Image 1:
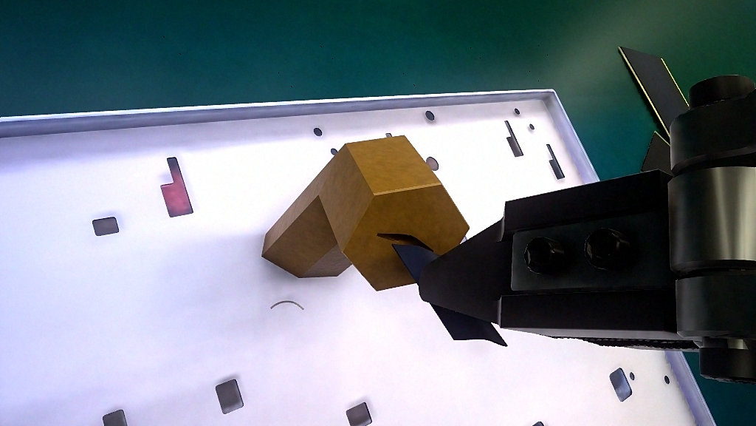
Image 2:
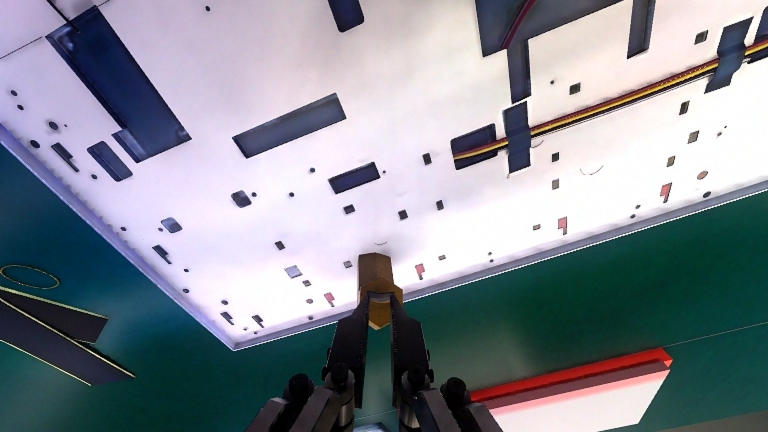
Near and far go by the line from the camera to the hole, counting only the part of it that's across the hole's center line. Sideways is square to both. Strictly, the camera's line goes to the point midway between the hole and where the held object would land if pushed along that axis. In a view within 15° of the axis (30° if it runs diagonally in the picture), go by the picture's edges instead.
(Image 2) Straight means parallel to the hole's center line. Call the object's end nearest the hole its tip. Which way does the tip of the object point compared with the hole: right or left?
Right

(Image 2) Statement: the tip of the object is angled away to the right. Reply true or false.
true

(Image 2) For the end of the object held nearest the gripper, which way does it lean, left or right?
left

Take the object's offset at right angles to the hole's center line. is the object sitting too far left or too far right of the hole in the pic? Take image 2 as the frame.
too far left

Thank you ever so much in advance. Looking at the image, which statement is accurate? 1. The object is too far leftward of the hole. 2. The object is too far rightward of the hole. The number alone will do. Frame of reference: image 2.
1

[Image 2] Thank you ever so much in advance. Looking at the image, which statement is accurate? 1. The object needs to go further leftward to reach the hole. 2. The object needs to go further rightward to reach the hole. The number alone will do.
2
